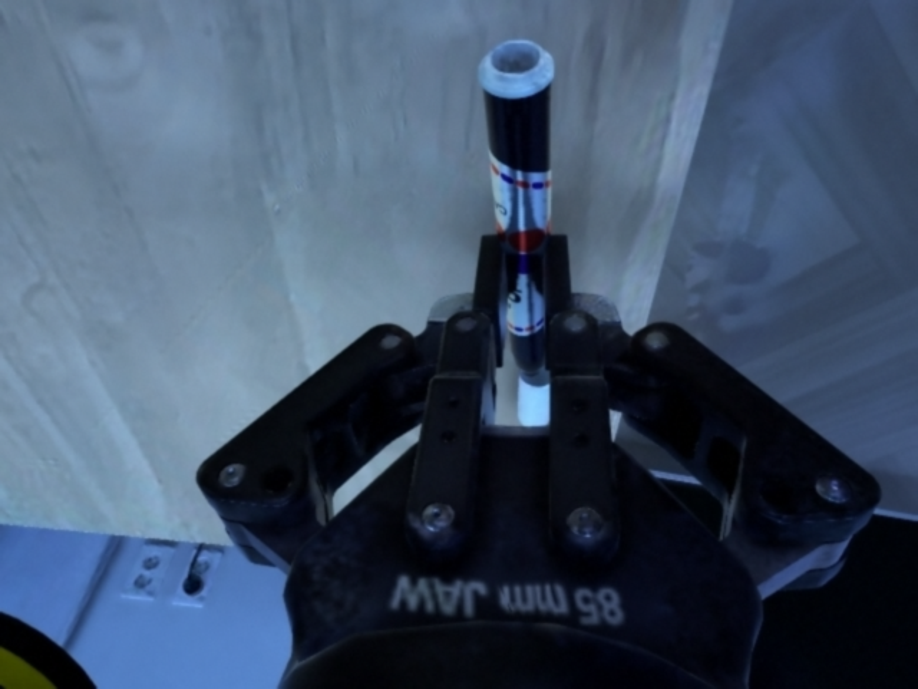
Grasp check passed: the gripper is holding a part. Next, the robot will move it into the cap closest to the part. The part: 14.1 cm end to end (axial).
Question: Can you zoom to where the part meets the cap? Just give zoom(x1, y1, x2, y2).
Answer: zoom(440, 280, 590, 430)
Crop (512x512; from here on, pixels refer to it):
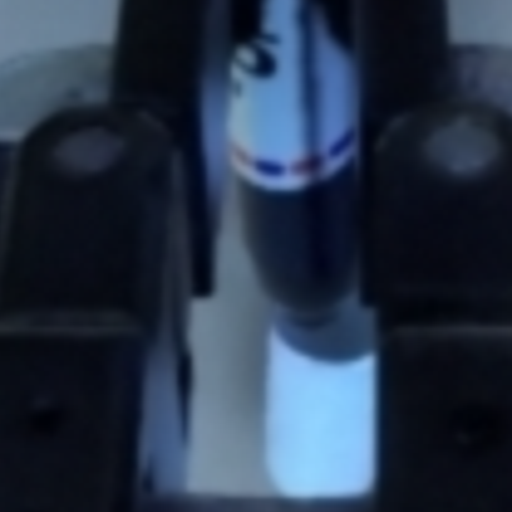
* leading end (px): [311, 324]
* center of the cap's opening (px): [333, 318]
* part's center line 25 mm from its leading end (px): [306, 211]
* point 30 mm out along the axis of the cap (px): [348, 130]
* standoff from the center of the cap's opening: 2 mm
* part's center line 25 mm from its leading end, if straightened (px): [322, 168]
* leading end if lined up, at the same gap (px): [333, 308]
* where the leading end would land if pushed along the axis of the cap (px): [310, 333]
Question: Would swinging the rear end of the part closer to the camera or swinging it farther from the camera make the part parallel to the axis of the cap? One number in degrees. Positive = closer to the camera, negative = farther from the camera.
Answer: -14
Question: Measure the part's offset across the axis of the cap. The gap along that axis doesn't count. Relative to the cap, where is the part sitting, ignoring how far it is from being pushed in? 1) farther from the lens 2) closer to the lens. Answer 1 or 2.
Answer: 2
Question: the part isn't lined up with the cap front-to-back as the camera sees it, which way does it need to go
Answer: back, away from the camera
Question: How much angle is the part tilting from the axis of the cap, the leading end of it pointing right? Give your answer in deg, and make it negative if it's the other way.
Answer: 3
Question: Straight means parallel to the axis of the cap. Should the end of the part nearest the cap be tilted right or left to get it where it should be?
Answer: left
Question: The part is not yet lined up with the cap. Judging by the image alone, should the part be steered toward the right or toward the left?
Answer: Toward the right
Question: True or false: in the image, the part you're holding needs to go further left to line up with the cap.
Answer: False
